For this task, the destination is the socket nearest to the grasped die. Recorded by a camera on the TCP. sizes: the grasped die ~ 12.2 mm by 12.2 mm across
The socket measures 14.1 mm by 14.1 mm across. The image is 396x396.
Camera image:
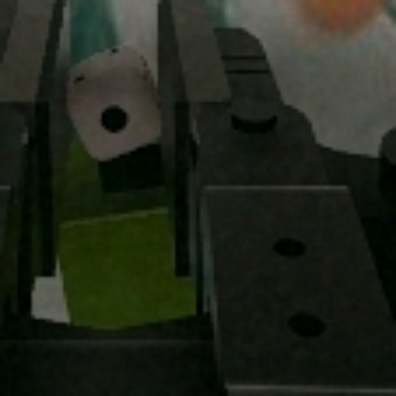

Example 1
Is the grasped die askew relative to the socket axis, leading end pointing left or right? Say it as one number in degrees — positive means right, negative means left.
+15
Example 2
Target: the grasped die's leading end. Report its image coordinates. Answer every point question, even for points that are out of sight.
[131, 137]
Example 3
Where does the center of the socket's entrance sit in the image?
[144, 165]
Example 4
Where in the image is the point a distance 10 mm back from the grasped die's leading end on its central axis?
[103, 77]
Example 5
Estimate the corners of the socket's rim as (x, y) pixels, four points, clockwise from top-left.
[98, 151], [187, 138], [195, 181], [97, 195]
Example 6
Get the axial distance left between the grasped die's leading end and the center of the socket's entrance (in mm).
5.6 mm
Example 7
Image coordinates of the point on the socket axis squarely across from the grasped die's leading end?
[138, 130]
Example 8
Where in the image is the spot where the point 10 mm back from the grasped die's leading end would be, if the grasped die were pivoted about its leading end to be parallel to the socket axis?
[120, 72]
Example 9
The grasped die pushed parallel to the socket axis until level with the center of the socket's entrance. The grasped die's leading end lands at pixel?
[137, 173]
